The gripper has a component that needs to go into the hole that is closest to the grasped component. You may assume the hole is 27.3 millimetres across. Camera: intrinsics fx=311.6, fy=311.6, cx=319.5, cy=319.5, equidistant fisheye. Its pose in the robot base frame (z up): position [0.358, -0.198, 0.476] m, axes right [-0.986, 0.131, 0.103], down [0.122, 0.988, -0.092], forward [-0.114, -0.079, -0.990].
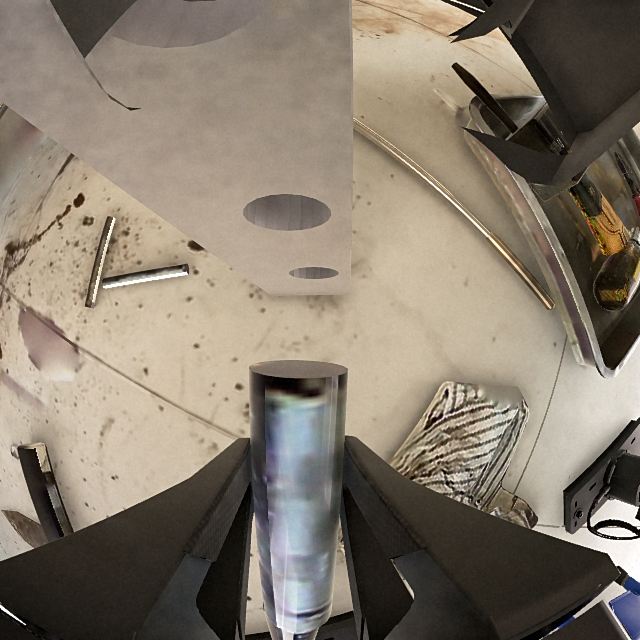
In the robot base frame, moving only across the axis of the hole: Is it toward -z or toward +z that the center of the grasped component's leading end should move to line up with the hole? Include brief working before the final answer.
Move to the right ≈ -3.9 mm, along [-0.99, 0.13, 0.01]
Move away from the viewer ≈ 6.0 mm, along [-0.01, 0.00, -1.00]
z: -3.9 × 0.01 + 6.0 × -1.0 = -6.0 mm
Answer: -z
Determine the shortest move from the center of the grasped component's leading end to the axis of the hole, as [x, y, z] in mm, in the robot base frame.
[3.8, -0.5, -6.0]
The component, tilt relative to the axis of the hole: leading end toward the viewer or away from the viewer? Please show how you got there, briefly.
Leading end at (298, 367)
50 mm back along its center line: (297, 519)
If it were straight, that would be at (300, 529)
The difference has a component of 9.7 px away from the viewer
At about 1.62 px/mm, that's 9.7 / 1.62 = 6.0 mm
Its back end leans asin(6.0 / 50) = 7° that way, so its leading end points toward the viewer
Answer: Toward
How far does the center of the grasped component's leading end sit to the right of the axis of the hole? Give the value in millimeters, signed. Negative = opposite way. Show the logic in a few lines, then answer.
Leading end at (298, 367), hole at (287, 214)
Gap along the axis ≈ 46.4 mm
Pushed straight in, it lands at (300, 206)
Its miss has a component of 12.8 px to the right
Scale that way ≈ 3.3 px/mm
Offset = 12.8 / 3.3 = 3.9 mm
Answer: 3.9
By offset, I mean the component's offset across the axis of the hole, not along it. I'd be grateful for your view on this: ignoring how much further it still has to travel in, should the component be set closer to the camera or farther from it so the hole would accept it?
farther
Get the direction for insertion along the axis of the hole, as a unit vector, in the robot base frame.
[-0.13, -0.99, 0.00]
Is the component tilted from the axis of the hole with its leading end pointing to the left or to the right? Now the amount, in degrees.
1° right
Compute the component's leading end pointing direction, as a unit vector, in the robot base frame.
[-0.15, -0.98, 0.12]
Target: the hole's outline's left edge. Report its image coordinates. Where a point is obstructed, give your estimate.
(243, 214)
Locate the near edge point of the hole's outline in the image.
(286, 193)
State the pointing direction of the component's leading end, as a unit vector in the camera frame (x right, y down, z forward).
[0.03, -1.00, -0.03]
